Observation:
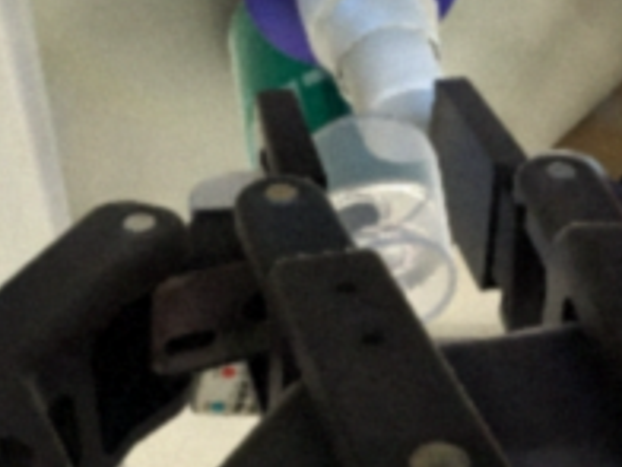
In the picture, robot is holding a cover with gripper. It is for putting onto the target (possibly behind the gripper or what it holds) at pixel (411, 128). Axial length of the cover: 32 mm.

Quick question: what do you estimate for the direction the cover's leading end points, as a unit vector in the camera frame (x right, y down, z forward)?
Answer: [-0.03, -0.37, 0.93]
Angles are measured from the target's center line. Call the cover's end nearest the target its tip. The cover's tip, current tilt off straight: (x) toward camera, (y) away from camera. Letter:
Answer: y
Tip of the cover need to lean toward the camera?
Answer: Yes
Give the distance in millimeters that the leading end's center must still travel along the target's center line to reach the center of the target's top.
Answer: 6 mm
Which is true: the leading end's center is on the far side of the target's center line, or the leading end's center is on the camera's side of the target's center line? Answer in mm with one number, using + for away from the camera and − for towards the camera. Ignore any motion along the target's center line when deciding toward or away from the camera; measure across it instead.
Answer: 2
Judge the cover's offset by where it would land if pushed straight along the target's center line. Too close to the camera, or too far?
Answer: Too far.
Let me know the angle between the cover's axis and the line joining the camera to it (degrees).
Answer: 34
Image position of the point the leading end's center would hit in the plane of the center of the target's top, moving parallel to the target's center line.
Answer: x=357, y=152
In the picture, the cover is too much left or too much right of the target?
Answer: Too much left
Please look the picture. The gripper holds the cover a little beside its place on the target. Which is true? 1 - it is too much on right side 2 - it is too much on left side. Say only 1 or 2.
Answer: 2
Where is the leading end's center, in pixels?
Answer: x=364, y=176
